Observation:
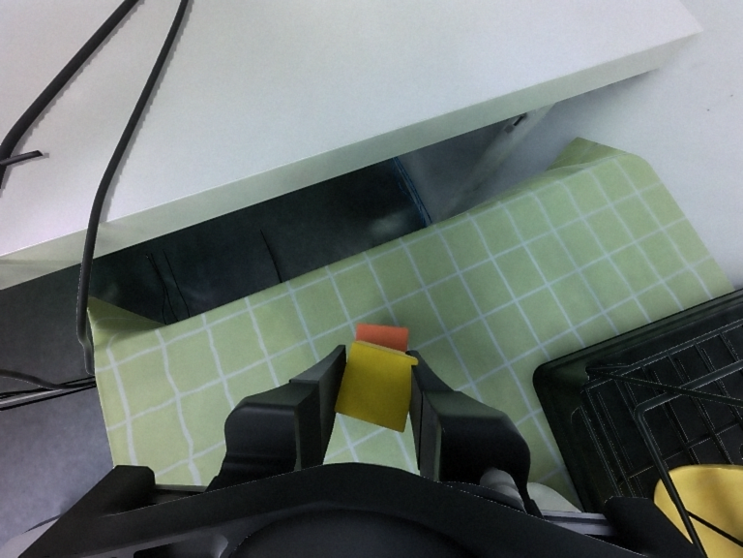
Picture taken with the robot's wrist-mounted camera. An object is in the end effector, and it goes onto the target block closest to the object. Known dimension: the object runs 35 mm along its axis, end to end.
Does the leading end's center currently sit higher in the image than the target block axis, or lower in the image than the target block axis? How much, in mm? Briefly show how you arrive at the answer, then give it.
Leading end at [378, 373], target block at [380, 352]
Gap along the axis ≈ 3.2 mm
Pushed straight on, it lands at [378, 372]
Its miss has a component of 19.9 px down in the image
Scale that way ≈ 1.63 px/mm
Offset = 19.9 / 1.63 = 12.2 mm
So: lower, 12.2 mm

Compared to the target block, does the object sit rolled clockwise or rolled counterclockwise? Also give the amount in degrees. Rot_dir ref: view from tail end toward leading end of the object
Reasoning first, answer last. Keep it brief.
Across its leading end, its midline runs from [352, 366] to [405, 381]
Matched to the target block, that would run from [351, 371] to [406, 376]
So it's rolled about 9° clockwise
So: clockwise, 9°

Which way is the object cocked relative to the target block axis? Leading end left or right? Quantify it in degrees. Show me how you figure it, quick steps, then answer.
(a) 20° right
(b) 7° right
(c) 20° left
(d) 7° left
Leading end at [378, 373]
30 mm back along its center line: [377, 383]
If it were straight, that would be at [384, 385]
The difference has a component of 6.9 px left
At about 1.98 px/mm, that's 6.9 / 1.98 = 3.5 mm
Its tail end leans asin(3.5 / 30) = 7° that way, so its leading end points right
So: b

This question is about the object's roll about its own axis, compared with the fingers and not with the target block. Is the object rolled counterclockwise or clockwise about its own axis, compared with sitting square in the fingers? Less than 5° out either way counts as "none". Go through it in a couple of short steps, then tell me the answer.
Across its leading end, its midline runs from [352, 366] to [405, 381]
Square in the fingers, that would run from [351, 372] to [406, 375]
So it's rolled about 12° clockwise
So: clockwise
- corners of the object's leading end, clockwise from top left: [359, 339], [411, 354], [399, 410], [345, 394]
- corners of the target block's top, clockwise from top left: [357, 322], [409, 327], [405, 384], [351, 379]
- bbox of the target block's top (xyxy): [351, 322, 409, 384]
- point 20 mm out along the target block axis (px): [384, 356]
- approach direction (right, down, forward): [-0.06, 0.20, 0.98]
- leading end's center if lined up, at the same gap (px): [381, 353]
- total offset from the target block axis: 12.4 mm
